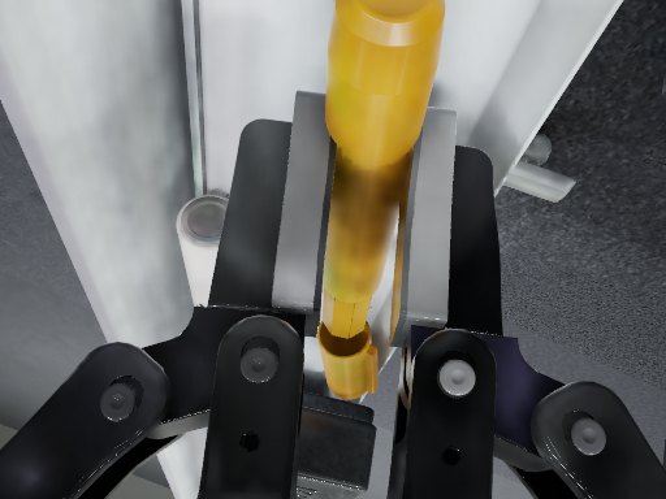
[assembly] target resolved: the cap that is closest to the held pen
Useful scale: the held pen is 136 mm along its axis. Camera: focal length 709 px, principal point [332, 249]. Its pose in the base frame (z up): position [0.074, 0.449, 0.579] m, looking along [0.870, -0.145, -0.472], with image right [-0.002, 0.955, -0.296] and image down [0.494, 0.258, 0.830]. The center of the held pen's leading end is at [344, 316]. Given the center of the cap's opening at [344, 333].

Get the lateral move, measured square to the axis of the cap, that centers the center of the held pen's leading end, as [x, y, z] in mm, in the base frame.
[-0.1, 0.9, 4.2]

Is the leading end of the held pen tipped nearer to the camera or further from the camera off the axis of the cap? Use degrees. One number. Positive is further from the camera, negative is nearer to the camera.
8

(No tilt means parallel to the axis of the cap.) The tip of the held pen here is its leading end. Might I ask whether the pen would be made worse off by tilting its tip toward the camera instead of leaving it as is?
No

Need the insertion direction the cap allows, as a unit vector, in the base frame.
[1.00, 0.05, 0.00]

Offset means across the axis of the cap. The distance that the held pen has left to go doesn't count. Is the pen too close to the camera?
No.

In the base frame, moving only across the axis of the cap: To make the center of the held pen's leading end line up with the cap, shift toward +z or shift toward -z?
+z

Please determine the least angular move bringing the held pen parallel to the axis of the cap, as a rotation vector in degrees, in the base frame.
[0, -6, 6]

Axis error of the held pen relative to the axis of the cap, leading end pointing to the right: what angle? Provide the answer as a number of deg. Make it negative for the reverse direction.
-4

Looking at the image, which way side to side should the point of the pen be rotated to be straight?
Right
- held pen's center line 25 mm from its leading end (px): [349, 288]
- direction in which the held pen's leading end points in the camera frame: [-0.03, 0.39, 0.92]
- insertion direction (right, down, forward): [0.05, 0.51, 0.86]
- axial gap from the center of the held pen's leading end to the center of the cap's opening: 0.27 cm
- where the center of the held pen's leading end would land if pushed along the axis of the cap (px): [345, 320]
